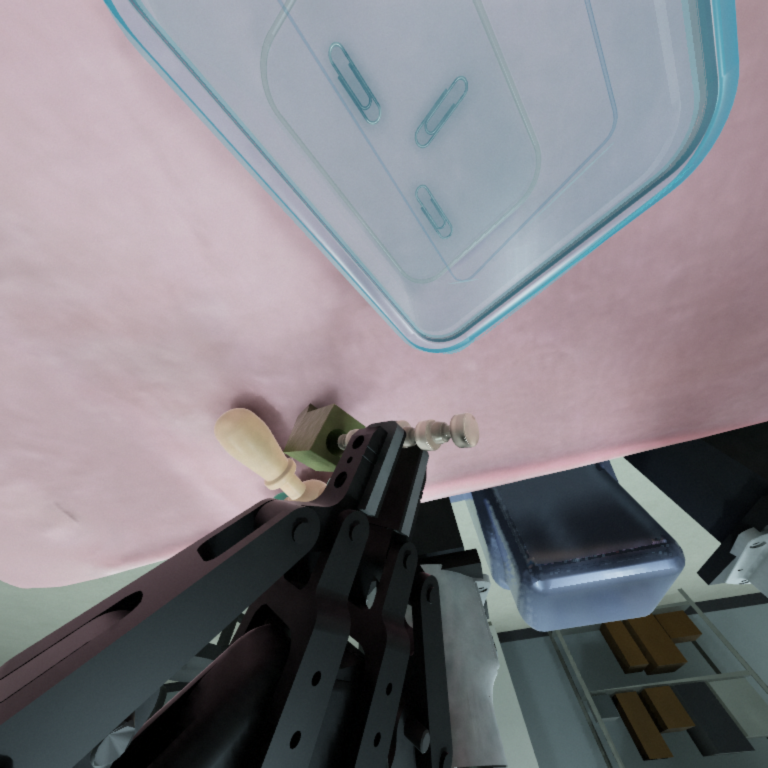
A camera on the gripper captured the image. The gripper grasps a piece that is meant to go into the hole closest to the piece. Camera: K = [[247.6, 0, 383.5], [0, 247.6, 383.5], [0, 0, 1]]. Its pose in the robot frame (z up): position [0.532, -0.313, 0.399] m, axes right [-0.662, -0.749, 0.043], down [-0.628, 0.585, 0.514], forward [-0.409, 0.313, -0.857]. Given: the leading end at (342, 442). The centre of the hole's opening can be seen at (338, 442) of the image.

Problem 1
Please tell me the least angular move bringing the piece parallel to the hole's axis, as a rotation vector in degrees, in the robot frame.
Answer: [-1, 1, 2]
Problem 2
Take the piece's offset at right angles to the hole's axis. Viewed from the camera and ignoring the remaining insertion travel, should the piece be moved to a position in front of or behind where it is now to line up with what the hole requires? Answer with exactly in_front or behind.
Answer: in_front
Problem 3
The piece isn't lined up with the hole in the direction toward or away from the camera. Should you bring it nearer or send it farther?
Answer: Nearer
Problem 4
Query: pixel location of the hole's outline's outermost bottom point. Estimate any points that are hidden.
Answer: (338, 455)
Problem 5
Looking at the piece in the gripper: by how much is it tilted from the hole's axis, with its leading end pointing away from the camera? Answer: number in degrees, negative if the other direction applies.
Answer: -3
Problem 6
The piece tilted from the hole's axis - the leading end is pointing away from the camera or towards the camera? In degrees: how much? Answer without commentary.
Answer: Towards, 3 degrees
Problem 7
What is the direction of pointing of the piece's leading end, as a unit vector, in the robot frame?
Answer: [0.05, 0.86, -0.50]
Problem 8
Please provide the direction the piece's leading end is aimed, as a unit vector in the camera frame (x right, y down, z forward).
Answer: [-0.70, 0.21, 0.68]
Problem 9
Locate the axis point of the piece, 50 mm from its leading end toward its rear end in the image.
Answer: (407, 436)
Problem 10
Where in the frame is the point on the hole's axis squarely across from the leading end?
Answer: (340, 441)
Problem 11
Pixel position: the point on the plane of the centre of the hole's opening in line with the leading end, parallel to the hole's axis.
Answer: (340, 442)
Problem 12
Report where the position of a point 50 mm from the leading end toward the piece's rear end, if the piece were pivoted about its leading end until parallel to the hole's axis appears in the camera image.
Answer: (402, 435)
